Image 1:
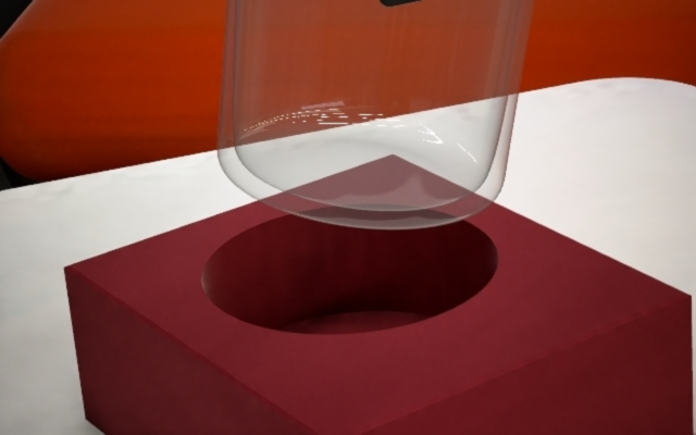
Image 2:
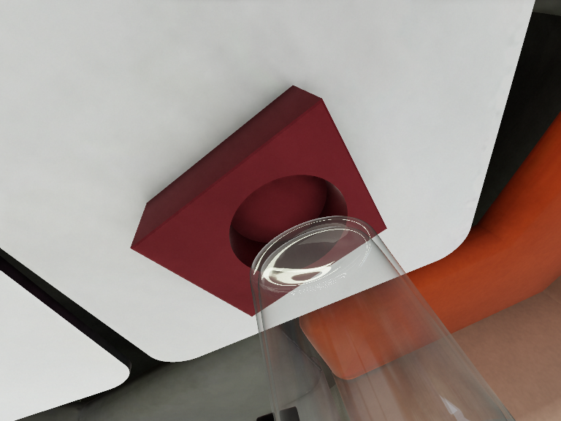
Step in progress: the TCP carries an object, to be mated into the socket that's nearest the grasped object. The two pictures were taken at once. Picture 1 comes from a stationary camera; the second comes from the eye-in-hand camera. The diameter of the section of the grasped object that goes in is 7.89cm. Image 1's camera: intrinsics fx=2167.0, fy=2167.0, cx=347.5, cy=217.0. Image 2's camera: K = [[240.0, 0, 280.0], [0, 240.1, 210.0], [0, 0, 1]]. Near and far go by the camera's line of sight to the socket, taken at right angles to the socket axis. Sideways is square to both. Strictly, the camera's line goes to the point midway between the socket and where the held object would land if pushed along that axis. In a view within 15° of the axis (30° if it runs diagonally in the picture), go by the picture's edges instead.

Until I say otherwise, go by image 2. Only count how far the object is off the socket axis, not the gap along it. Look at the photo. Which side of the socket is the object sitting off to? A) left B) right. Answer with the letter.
B
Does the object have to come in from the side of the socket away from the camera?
Yes
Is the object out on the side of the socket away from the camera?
Yes
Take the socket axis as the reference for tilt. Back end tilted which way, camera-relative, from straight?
Away from the camera.
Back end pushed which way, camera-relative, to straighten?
Toward the camera.
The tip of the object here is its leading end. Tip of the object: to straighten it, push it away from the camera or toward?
Away
